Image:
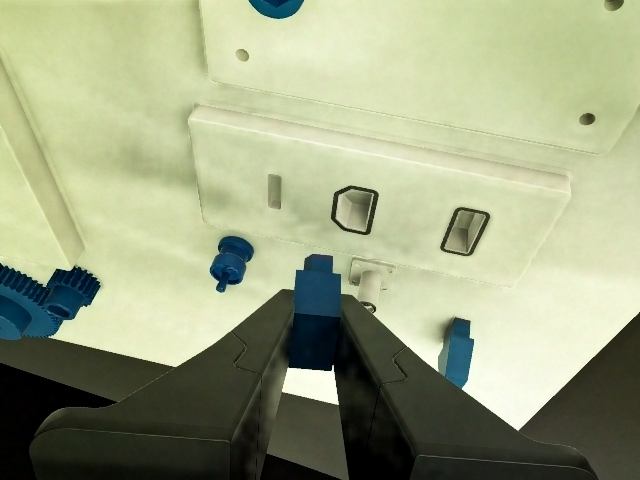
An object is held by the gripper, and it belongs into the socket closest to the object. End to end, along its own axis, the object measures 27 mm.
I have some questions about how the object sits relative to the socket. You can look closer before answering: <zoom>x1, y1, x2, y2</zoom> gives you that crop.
<zoom>220, 80, 560, 420</zoom>
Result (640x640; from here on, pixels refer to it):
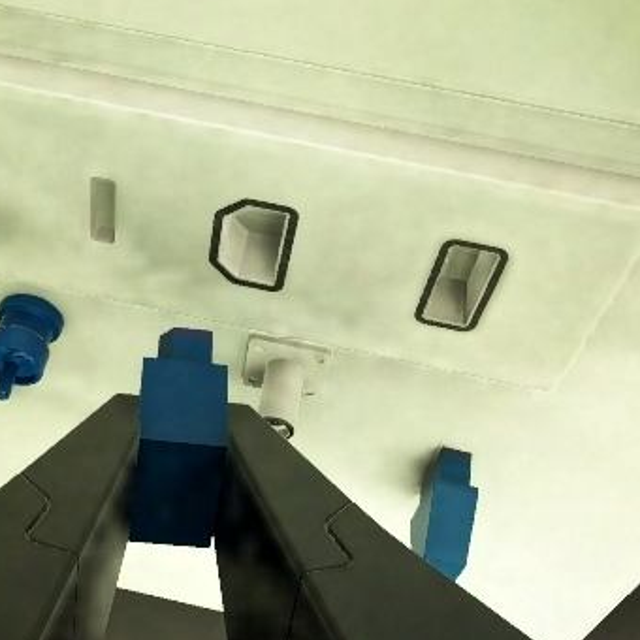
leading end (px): (181, 368)
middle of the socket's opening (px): (251, 245)
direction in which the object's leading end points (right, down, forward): [0.03, -0.61, 0.79]
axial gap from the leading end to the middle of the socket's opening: 31 mm
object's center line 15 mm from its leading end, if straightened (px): (160, 449)
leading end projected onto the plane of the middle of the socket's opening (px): (218, 229)
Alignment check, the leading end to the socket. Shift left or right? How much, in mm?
6 mm right
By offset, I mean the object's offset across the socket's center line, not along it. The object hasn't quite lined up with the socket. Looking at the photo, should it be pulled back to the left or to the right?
It should be pulled back to the right.
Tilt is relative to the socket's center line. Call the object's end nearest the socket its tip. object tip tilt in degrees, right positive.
-8
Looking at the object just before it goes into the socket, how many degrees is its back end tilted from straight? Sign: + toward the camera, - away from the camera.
+15°
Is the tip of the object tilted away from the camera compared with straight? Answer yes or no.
yes
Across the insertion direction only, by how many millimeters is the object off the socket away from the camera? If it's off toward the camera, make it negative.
-2 mm
